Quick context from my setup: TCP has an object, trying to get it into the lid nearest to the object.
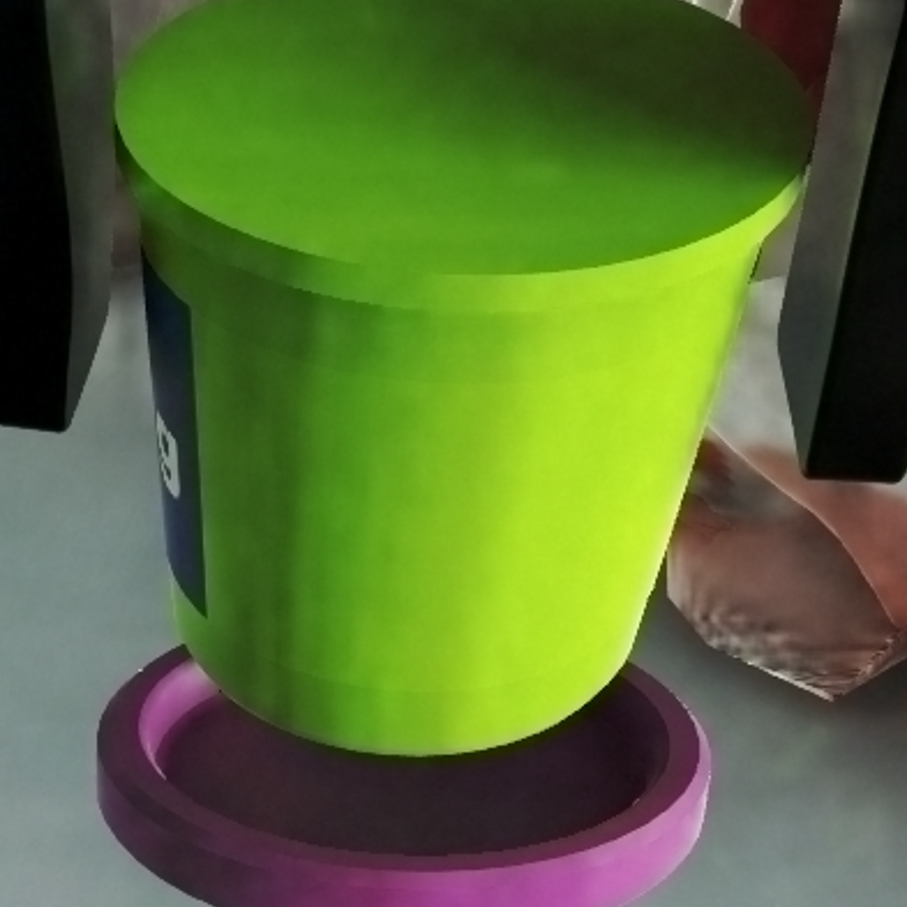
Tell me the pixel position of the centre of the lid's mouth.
[401, 724]

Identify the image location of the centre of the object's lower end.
[402, 608]

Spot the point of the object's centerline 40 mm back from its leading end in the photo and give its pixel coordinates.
[429, 181]

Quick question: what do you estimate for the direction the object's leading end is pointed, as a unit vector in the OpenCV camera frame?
[0.01, 0.77, 0.64]

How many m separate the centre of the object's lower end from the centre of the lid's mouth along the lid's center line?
0.0106 m

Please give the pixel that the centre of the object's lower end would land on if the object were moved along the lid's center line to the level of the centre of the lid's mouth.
[398, 723]

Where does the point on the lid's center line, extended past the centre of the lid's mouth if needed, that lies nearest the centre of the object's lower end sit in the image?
[406, 610]

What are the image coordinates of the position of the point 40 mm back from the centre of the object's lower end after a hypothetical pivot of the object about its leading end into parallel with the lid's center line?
[423, 124]

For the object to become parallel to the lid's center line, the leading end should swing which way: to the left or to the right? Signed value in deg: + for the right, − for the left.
1

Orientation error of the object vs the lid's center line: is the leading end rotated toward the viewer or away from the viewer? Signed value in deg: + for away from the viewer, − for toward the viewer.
16

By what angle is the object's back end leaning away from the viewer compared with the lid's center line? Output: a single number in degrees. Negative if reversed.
-16
